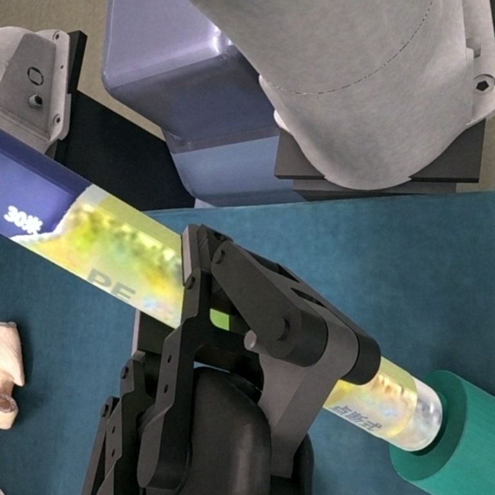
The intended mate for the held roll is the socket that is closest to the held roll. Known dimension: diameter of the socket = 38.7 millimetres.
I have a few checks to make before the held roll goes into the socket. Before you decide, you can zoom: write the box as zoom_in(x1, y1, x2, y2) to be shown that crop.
zoom_in(245, 245, 495, 495)
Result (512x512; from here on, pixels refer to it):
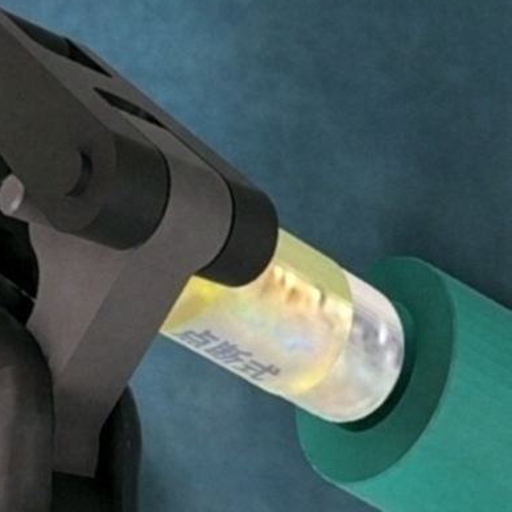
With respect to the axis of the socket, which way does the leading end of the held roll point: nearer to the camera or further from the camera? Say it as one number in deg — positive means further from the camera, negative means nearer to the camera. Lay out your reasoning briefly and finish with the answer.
If it were straight, the held roll would be seen about 58° from end-on
It's seen about 47° from end-on
Its back end leans 58 - 47 = 11° nearer to the camera, so its leading end points further from the camera
=> 11
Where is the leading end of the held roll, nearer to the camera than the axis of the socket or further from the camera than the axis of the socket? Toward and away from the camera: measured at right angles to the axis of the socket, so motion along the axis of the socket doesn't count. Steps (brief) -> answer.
Leading end at [350, 354], socket at [367, 362]
Gap along the axis ≈ 14.5 mm
Pushed straight in, it lands at [397, 380]
Its miss has a component of 35.5 px nearer to the camera
Scale that way ≈ 2.36 px/mm
Offset = 35.5 / 2.36 = 15.0 mm
=> Nearer
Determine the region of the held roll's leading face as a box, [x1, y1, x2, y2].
[301, 289, 406, 423]
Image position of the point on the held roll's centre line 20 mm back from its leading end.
[294, 321]
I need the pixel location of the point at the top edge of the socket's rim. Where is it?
[395, 299]
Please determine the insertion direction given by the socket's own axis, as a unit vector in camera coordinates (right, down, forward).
[0.87, 0.50, 0.03]
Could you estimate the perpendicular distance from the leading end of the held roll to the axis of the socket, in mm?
15.1
